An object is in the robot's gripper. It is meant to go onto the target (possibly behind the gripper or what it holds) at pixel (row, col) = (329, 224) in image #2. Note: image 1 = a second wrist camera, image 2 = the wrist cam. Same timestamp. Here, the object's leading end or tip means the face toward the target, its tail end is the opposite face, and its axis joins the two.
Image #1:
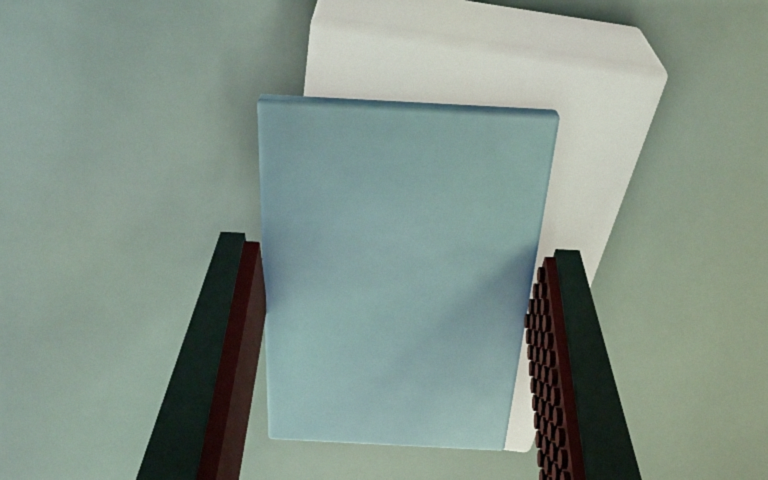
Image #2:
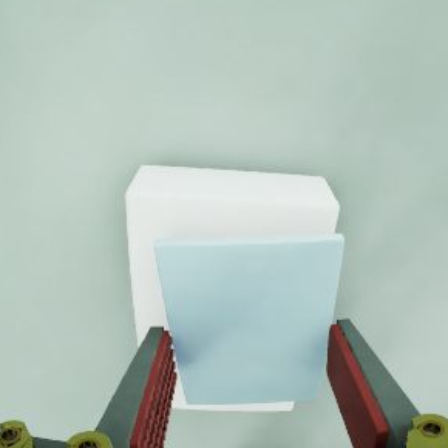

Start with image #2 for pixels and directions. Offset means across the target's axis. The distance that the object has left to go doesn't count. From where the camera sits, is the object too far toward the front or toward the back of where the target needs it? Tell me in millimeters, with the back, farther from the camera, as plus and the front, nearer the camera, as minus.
-1.2 mm

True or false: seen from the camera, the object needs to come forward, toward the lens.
False

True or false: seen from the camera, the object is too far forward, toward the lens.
True

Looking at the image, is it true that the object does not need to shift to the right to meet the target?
Yes

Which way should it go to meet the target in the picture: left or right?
Left

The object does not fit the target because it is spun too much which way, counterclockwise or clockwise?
counterclockwise

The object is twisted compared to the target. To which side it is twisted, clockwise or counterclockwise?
Counterclockwise

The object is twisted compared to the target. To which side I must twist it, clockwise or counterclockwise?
Clockwise

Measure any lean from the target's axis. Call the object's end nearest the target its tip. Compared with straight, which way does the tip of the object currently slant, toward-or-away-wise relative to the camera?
Toward the camera
